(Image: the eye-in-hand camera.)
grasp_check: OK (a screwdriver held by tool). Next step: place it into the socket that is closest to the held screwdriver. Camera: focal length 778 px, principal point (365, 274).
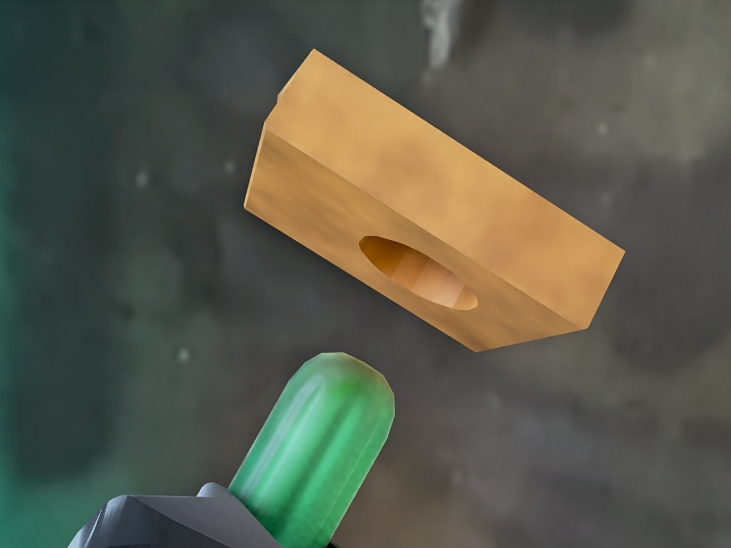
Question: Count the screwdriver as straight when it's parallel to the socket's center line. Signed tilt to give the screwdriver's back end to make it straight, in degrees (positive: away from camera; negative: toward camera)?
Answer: -13°
